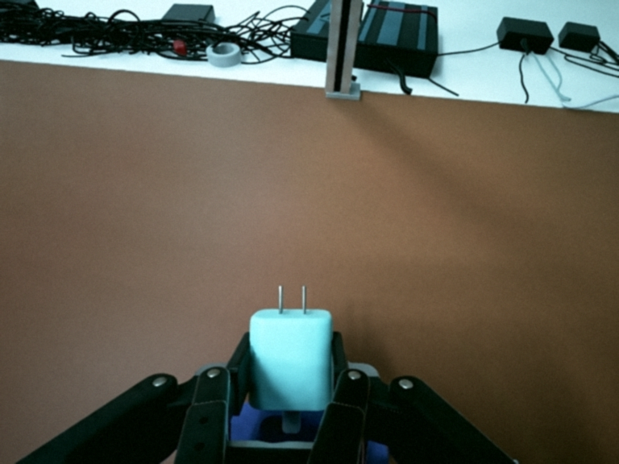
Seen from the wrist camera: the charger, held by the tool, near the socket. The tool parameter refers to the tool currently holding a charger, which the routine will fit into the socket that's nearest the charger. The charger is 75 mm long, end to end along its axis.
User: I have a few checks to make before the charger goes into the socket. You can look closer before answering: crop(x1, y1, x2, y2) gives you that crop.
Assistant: crop(170, 200, 430, 460)
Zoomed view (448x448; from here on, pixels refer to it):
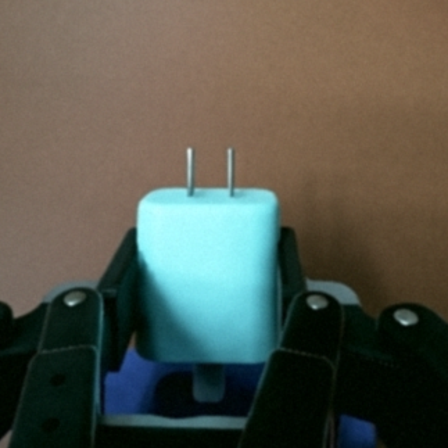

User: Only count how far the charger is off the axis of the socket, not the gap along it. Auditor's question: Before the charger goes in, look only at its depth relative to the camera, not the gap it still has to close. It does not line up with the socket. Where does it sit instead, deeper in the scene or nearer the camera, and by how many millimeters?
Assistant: Deeper in the scene, 1 mm

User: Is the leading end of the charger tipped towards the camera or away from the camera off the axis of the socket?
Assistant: towards

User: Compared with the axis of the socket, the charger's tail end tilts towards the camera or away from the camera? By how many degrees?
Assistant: 2° away

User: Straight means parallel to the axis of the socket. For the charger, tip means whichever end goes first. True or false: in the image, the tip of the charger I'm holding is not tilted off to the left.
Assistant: True

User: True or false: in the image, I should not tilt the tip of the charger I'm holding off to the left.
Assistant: False
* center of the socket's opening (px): [225, 405]
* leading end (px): [208, 399]
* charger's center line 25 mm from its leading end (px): [209, 311]
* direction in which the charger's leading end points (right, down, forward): [-0.01, 0.99, -0.11]

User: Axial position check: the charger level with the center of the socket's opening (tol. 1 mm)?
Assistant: yes
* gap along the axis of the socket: 1 mm
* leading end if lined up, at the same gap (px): [225, 404]
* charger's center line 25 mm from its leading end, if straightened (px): [215, 313]
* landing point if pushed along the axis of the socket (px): [208, 401]
